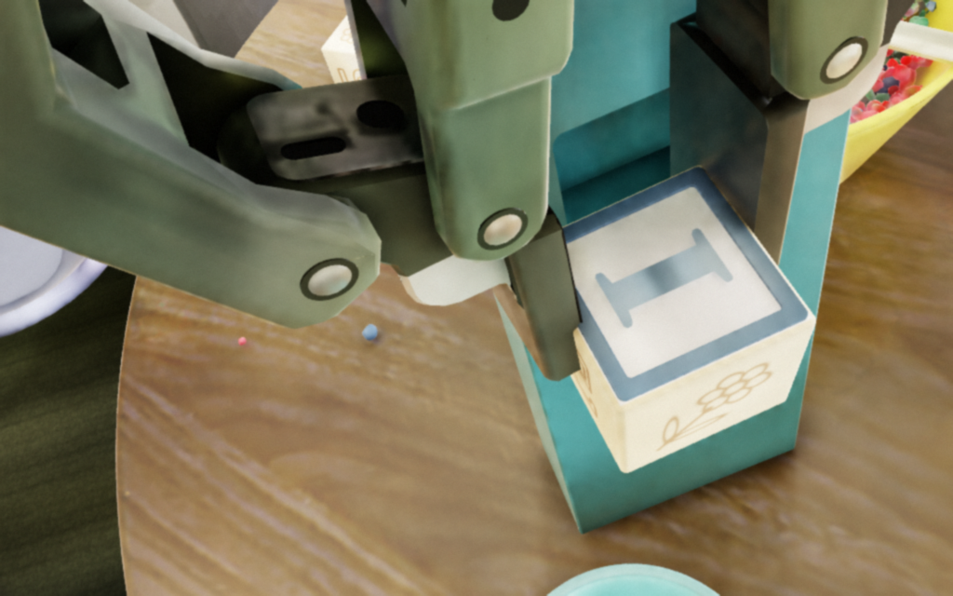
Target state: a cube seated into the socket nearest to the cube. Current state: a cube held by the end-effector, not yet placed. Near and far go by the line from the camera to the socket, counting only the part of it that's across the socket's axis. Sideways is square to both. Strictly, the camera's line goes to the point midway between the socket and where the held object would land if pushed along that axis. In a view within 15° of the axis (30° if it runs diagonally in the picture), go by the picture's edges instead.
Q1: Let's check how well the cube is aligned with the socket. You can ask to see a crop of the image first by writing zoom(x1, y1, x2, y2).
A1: zoom(300, 10, 810, 520)
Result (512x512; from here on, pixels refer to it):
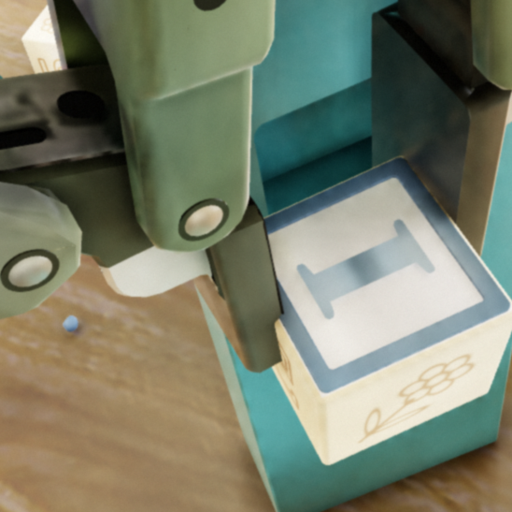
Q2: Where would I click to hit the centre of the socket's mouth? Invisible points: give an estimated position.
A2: (347, 161)
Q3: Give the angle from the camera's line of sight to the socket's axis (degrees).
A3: 49°
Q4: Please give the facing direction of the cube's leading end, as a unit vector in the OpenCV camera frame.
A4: [-0.36, -0.79, 0.49]
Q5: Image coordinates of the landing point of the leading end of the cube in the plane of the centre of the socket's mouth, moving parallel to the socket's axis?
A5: (285, 188)
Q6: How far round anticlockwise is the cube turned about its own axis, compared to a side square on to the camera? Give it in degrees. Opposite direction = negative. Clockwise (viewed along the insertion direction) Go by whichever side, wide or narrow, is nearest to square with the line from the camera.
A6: -13
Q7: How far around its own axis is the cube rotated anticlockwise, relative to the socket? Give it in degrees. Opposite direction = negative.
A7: 1
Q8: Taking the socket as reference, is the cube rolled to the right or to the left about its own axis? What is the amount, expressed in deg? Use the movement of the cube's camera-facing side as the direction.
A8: Left, 1°
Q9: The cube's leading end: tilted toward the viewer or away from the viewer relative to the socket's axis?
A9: Toward
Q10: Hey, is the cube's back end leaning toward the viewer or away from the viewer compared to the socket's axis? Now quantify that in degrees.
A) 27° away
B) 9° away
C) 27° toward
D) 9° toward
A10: B
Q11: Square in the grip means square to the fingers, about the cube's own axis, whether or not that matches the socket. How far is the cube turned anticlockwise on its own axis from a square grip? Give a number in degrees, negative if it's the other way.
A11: 1
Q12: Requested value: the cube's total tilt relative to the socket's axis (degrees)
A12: 9°
